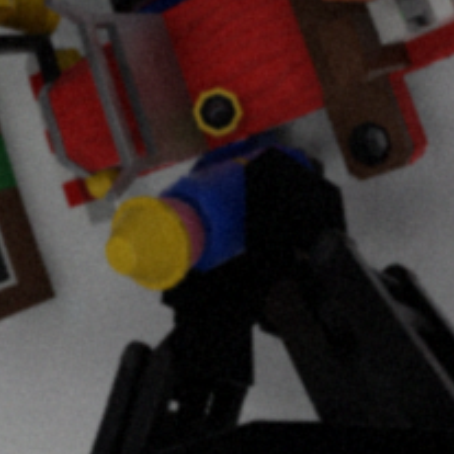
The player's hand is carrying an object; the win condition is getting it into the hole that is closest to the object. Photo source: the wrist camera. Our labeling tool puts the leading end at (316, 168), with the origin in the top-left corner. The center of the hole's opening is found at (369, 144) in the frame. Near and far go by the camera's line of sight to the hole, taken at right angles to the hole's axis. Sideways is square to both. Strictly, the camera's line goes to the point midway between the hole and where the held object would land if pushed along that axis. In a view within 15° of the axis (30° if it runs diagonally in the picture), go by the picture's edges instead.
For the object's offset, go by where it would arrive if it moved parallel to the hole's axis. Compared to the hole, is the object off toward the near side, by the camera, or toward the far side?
Toward the far side, 1.8 mm.

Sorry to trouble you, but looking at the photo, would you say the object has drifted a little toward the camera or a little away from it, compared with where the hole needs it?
away

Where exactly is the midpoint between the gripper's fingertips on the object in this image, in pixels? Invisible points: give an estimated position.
(251, 200)

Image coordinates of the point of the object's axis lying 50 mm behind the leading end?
(190, 226)

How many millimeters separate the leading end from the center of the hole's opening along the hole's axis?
31.0 mm

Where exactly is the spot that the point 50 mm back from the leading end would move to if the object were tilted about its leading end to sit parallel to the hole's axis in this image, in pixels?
(192, 227)

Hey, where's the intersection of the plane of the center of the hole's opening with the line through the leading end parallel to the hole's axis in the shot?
(363, 144)
